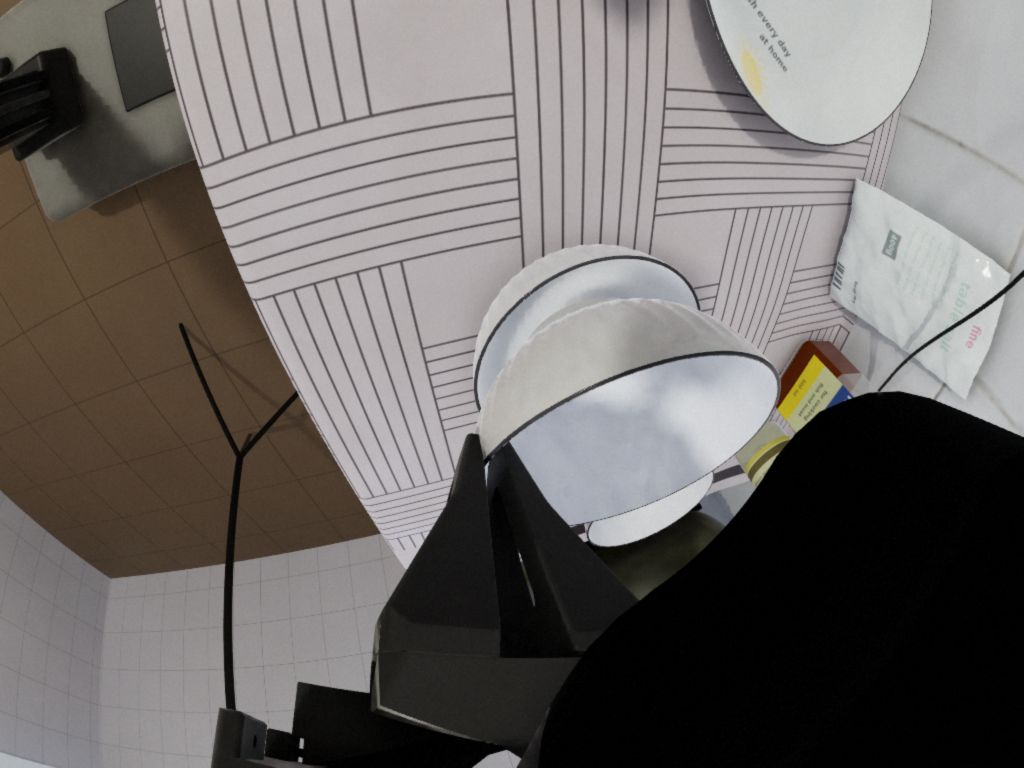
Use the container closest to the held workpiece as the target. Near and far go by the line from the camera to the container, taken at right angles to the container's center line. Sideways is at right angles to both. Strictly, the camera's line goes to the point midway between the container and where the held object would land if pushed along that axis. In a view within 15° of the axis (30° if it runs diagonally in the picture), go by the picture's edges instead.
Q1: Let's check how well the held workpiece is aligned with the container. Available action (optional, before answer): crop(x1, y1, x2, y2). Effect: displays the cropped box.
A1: crop(300, 80, 770, 550)
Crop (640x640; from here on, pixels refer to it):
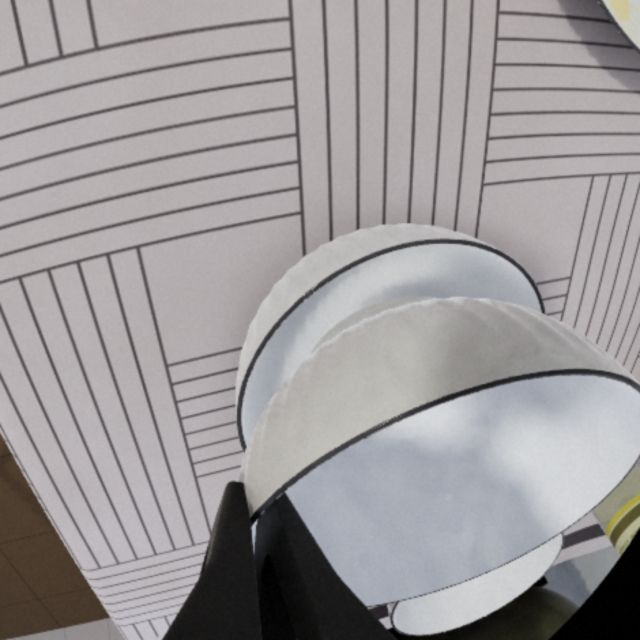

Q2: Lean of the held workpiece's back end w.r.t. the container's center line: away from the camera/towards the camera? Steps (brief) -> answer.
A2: Leading end at (389, 362)
50 mm back along its center line: (449, 504)
If it were straight, that would be at (465, 484)
The difference has a component of 10.4 px away from the camera
At about 1.92 px/mm, that's 10.4 / 1.92 = 5.4 mm
Its back end leans asin(5.4 / 50) = 6° that way, so its leading end points towards the camera
Final answer: Away

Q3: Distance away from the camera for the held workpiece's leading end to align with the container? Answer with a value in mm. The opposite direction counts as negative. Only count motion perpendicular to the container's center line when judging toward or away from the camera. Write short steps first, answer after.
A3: Leading end at (389, 362), container at (404, 391)
Gap along the axis ≈ 7.7 mm
Pushed straight in, it lands at (380, 347)
Its miss has a component of 50.4 px towards the camera
Scale that way ≈ 2.08 px/mm
Offset = 50.4 / 2.08 = 24.2 mm
Final answer: 24.2

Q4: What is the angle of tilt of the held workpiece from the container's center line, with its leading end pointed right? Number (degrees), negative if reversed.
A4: 7
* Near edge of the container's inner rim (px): (331, 279)
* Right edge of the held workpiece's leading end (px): (470, 321)
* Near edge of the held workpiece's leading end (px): (355, 311)
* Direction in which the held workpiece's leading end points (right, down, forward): [-0.22, -0.78, 0.58]
